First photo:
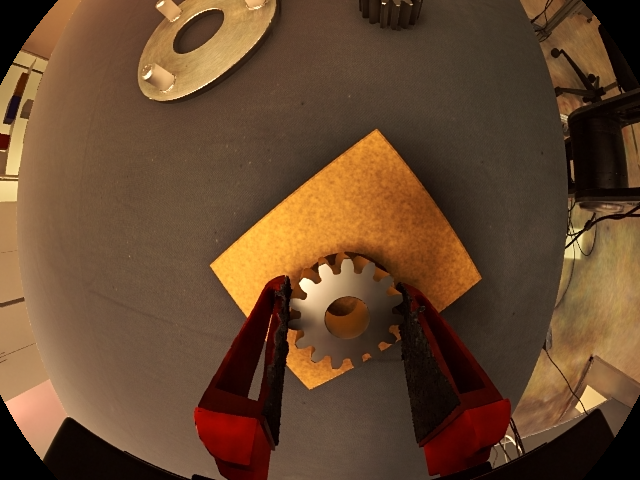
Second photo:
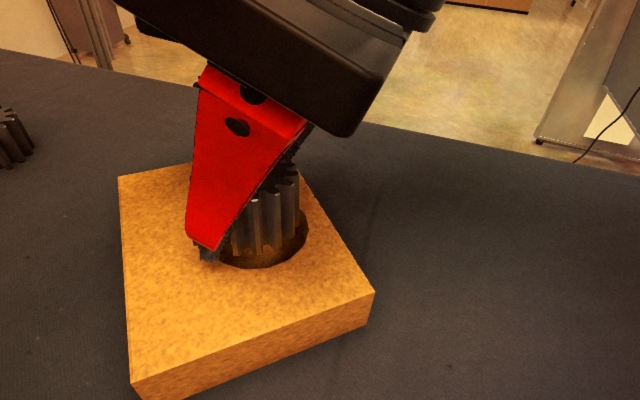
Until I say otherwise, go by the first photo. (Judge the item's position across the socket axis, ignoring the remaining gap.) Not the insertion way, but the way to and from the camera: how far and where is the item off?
1.4 mm too close to the camera
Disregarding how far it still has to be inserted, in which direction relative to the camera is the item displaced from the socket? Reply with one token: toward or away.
toward
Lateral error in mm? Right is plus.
-2.9 mm
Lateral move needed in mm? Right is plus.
2.9 mm
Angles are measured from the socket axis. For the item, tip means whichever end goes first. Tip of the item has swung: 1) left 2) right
1
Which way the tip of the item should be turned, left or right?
It should be turned to the right.
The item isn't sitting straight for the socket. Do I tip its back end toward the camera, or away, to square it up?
Away
